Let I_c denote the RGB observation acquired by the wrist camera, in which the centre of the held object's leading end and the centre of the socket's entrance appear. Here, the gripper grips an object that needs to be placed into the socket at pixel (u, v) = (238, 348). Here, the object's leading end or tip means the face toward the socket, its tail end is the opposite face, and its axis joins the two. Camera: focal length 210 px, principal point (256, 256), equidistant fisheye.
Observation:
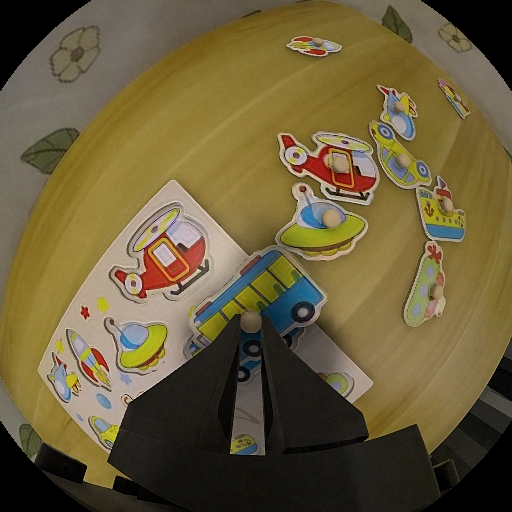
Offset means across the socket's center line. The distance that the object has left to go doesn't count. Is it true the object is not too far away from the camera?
Yes

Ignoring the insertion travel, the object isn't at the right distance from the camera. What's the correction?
Move it farther from the camera.

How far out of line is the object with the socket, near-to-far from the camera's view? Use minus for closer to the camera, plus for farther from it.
-26 mm

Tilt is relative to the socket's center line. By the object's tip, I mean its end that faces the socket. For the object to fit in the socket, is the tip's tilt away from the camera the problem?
No

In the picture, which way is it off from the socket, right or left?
right

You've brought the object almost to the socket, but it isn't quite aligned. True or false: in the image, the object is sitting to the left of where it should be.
False
